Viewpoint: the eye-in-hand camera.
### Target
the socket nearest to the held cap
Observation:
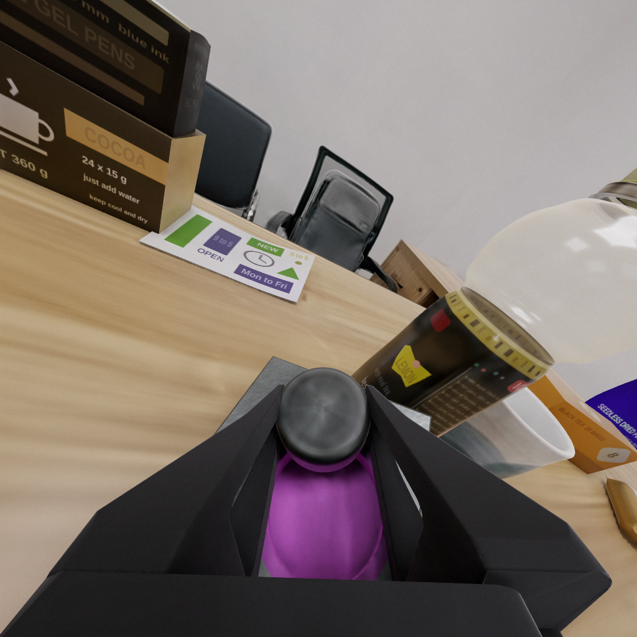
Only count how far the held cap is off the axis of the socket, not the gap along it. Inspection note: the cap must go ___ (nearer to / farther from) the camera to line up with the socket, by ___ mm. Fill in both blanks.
Nearer to, 29.4 mm

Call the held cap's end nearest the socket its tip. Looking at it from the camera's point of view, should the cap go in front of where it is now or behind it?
front

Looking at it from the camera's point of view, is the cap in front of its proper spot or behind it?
behind

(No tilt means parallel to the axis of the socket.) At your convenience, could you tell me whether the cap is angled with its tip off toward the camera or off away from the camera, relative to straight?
Away
